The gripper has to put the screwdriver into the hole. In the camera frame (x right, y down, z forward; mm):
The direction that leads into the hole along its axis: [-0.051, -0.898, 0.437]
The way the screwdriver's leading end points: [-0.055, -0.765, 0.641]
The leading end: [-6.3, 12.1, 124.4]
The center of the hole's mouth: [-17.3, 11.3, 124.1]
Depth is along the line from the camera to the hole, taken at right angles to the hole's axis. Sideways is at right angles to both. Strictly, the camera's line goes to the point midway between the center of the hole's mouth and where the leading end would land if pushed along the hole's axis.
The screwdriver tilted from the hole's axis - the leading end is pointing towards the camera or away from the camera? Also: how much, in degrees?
Away, 14 degrees
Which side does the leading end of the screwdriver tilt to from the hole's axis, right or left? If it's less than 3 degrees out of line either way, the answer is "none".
none
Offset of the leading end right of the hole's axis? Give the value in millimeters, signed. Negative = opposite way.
11.0
